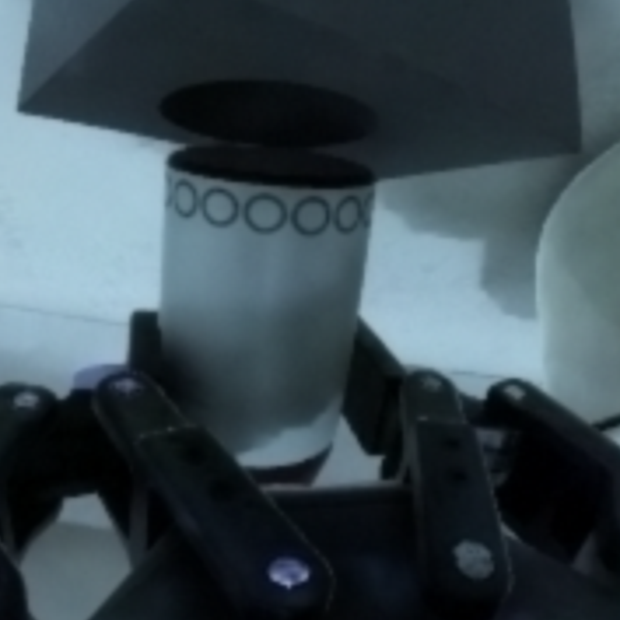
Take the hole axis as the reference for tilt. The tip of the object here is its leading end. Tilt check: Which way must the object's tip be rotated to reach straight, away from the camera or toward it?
The tip must be rotated 21° away from the camera.

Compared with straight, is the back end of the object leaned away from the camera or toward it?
Away from the camera

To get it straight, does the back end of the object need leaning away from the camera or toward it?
Toward the camera
